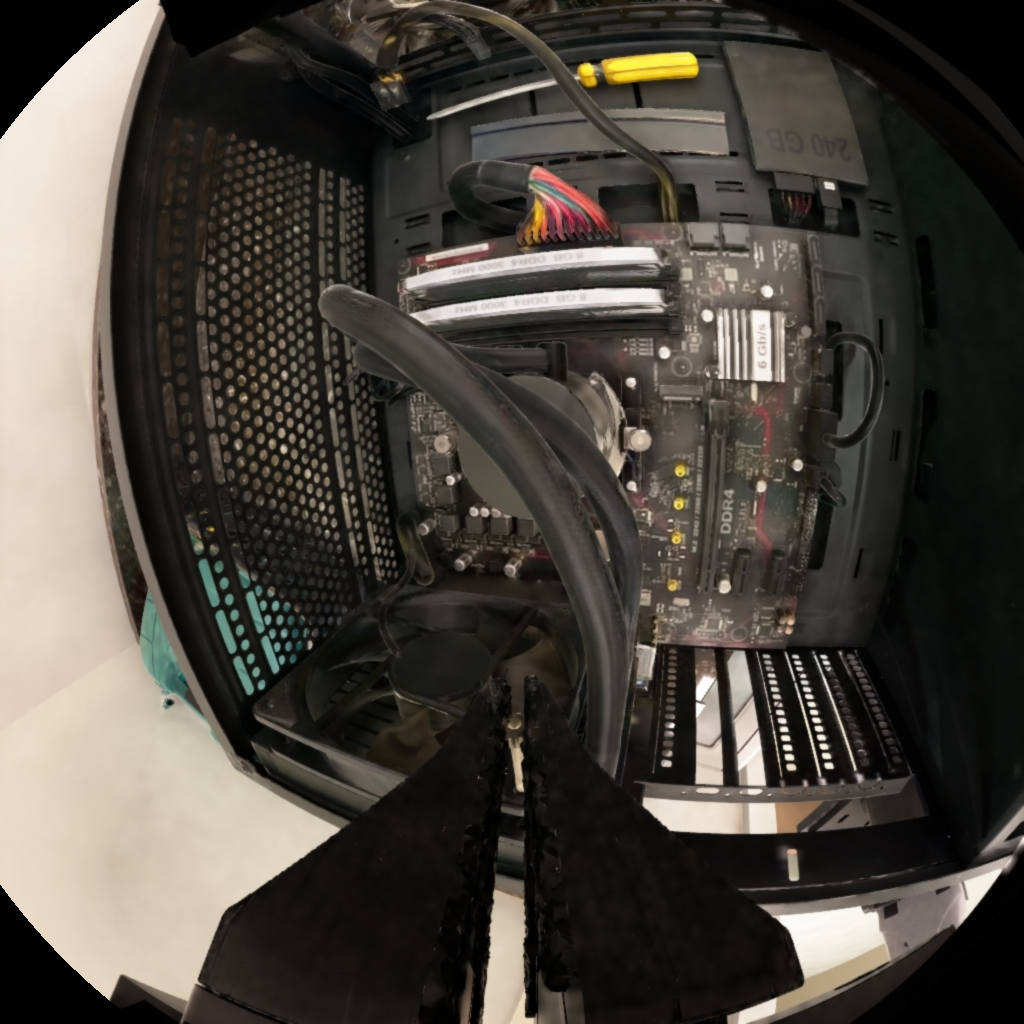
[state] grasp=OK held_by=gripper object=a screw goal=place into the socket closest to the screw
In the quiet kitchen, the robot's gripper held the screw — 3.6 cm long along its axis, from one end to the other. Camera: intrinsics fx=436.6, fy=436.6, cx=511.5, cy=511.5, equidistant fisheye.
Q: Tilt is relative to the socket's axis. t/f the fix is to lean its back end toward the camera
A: false
